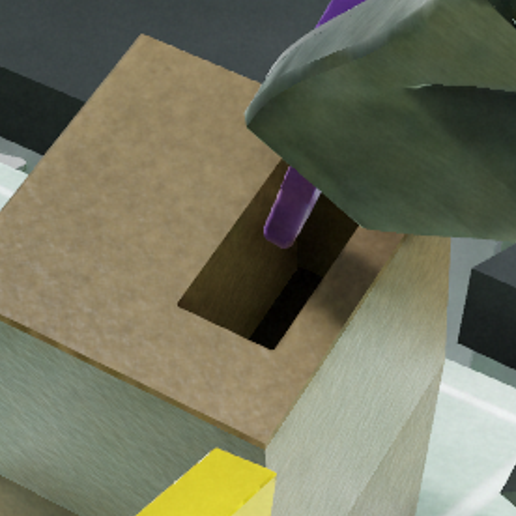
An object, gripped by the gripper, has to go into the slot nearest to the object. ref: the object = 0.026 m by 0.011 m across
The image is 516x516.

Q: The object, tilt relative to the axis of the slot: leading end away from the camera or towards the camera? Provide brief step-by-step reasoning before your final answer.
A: Leading end at [314, 175]
10 mm back along its center line: [330, 139]
If it were straight, that would be at [311, 126]
The difference has a component of 12.0 px towards the camera
At about 6.33 px/mm, that's 12.0 / 6.33 = 1.9 mm
Its tail end leans asin(1.9 / 10) = 11° that way, so its leading end points away from the camera
Final answer: Away

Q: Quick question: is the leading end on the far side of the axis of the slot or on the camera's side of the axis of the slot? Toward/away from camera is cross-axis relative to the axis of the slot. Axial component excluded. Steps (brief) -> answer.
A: Leading end at [314, 175], slot at [283, 244]
Gap along the axis ≈ 3.3 mm
Pushed straight in, it lands at [314, 190]
Its miss has a component of 51.3 px away from the camera
Scale that way ≈ 6.29 px/mm
Offset = 51.3 / 6.29 = 8.2 mm
Final answer: Far side

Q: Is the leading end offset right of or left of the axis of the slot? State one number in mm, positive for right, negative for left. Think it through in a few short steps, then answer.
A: Leading end at [314, 175], slot at [283, 244]
Gap along the axis ≈ 3.3 mm
Pushed straight in, it lands at [314, 190]
Its miss has a component of 34.5 px right
Scale that way ≈ 7.8 px/mm
Offset = 34.5 / 7.8 = 4.4 mm
Final answer: +4.4

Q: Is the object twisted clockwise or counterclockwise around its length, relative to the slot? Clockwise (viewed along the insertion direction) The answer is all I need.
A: Counterclockwise

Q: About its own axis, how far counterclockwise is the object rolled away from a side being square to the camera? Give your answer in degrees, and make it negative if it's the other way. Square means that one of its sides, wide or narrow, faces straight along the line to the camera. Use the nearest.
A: -5

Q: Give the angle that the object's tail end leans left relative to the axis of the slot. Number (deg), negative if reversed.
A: -12

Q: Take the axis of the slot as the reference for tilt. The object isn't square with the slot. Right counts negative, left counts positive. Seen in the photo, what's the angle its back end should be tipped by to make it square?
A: 12°

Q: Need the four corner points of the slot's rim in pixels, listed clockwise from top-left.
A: [292, 143], [387, 184], [273, 351], [175, 305]

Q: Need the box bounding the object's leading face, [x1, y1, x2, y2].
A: [258, 98, 367, 255]

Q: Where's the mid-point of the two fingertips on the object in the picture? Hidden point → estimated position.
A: [407, 68]

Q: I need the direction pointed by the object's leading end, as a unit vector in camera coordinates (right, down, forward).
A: [-0.16, 0.39, 0.91]
